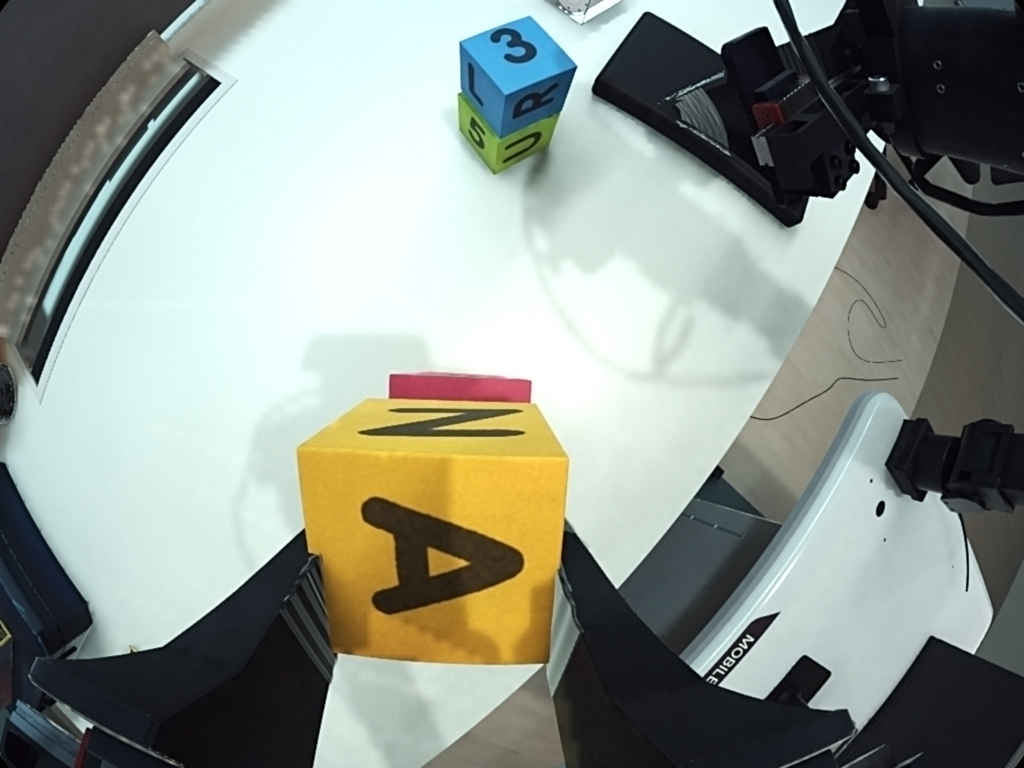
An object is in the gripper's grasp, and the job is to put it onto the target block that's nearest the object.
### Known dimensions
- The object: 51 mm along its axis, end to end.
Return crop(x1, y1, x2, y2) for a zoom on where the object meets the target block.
crop(290, 310, 640, 660)
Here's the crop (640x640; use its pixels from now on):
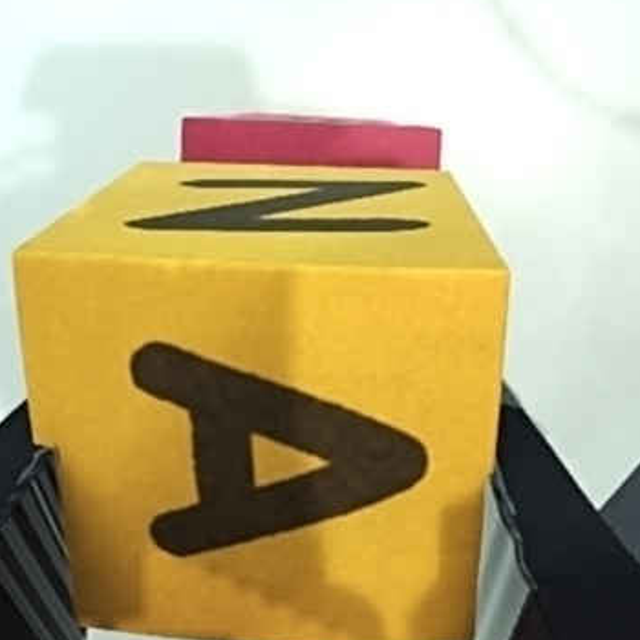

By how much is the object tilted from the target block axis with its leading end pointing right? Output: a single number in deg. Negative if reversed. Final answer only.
1

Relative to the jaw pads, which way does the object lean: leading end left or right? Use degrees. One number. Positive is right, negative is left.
0

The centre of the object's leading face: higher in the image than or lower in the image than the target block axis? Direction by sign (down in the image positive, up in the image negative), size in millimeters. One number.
5.5

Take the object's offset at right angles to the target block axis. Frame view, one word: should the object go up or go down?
up

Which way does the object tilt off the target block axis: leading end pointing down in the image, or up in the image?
up

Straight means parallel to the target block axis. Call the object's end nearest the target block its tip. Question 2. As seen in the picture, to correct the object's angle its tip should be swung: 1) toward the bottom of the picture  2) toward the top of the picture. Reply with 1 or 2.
1

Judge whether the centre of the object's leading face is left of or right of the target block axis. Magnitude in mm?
left, 1.4 mm

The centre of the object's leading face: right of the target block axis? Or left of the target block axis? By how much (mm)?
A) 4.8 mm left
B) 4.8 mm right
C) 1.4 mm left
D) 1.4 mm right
C

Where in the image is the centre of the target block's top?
(306, 253)

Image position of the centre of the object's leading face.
(292, 313)

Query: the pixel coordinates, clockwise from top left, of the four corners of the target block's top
(180, 115), (444, 126), (431, 381), (177, 371)

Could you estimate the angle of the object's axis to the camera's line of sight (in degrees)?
22 degrees

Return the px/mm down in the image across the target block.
5.1

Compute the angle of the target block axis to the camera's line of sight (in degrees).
10 degrees

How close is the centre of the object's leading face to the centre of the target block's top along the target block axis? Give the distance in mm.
Unclear when looking along the axis: about 15 to 32 mm. A look from the side would help.

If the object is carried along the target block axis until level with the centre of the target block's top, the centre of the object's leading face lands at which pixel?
(299, 281)

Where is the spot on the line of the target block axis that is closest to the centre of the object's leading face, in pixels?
(300, 280)
